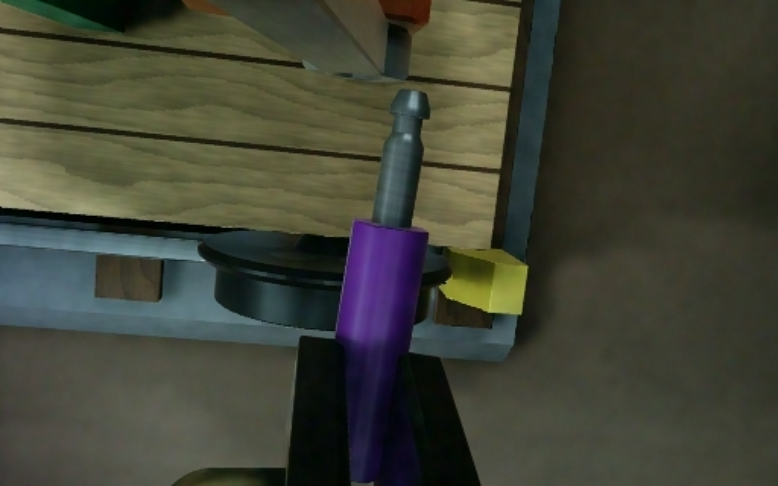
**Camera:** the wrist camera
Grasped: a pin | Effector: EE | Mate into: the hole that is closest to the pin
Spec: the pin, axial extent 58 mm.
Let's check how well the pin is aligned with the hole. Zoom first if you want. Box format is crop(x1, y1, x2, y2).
crop(250, 0, 550, 300)
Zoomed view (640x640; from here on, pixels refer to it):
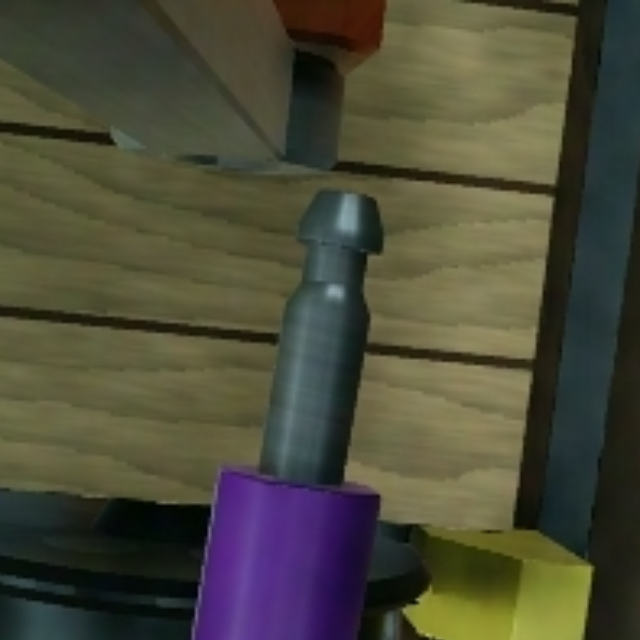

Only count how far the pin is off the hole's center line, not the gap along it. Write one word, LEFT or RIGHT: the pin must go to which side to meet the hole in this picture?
LEFT

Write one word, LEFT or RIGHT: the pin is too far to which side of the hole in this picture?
RIGHT
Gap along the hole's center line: 1.2 mm
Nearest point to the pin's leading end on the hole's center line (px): (221, 179)
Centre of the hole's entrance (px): (223, 161)
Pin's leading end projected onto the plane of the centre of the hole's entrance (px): (349, 176)
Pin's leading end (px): (347, 194)

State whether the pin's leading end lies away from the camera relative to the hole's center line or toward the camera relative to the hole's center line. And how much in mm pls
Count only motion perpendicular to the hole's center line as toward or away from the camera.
Can't tell exactly from this view: probably between 7.0 mm toward and 5.0 mm away. I'd look again from closer, or from another side.
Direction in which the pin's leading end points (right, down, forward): [0.16, -0.98, -0.11]
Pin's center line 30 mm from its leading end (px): (275, 621)
